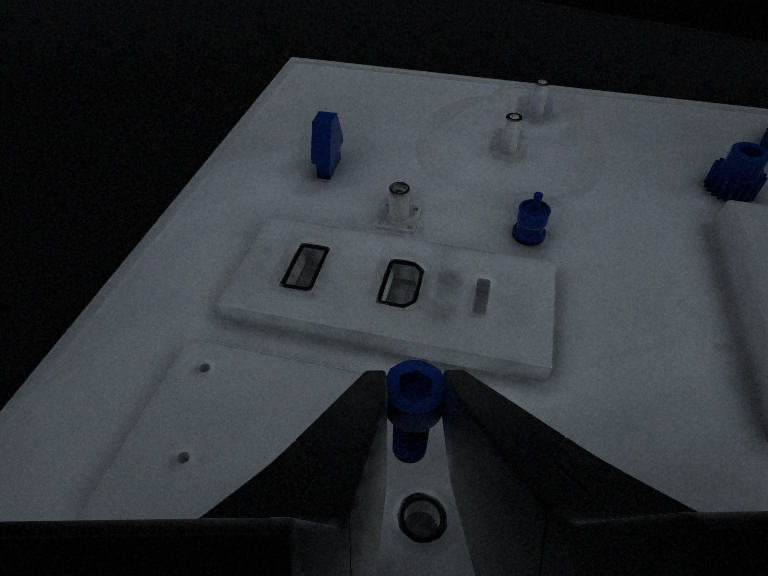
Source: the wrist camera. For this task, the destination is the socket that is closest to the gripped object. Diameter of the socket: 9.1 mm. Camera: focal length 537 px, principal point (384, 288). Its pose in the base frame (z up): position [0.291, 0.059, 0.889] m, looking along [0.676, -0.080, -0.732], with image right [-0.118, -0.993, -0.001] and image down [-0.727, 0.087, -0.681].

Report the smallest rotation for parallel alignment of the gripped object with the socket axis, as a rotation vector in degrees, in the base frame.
[0, 2, 0]
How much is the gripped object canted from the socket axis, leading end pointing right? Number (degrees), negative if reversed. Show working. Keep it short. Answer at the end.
Leading end at (409, 447)
20 mm back along its center line: (413, 405)
If it were straight, that would be at (412, 402)
The difference has a component of 1.0 px right
At about 4.87 px/mm, that's 1.0 / 4.87 = 0.2 mm
Its rear end leans asin(0.2 / 20) = 1° that way, so its leading end points left
=> -1
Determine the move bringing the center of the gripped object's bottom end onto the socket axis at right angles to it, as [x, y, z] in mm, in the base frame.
[-7.6, -3.0, 0.0]
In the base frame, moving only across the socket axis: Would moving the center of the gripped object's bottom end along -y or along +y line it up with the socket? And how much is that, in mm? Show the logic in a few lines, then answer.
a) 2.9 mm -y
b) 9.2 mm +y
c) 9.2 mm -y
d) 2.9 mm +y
Move right ≈ 4.8 mm, along [-0.26, -0.97, 0.00]
Move to the far side ≈ -6.6 mm, along [0.97, -0.26, 0.00]
y: 4.8 × -0.97 + -6.6 × -0.26 = -2.9 mm
=> a
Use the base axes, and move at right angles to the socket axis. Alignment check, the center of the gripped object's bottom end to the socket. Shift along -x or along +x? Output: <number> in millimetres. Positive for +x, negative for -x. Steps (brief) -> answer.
Move right ≈ 4.8 mm, along [-0.26, -0.97, 0.00]
Move to the far side ≈ -6.6 mm, along [0.97, -0.26, 0.00]
x: 4.8 × -0.26 + -6.6 × 0.97 = -7.6 mm
=> -7.6
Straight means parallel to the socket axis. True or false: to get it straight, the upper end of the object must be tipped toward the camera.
False
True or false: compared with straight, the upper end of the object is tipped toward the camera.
True
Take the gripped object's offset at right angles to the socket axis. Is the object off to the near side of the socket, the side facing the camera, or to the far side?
far
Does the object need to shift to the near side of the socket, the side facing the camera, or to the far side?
near
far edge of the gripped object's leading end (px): (411, 431)
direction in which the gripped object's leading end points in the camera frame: [-0.01, 0.66, 0.75]
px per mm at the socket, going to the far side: 4.0
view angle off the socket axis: 20 deg
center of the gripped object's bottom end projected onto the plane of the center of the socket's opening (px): (406, 489)
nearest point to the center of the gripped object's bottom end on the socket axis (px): (427, 477)
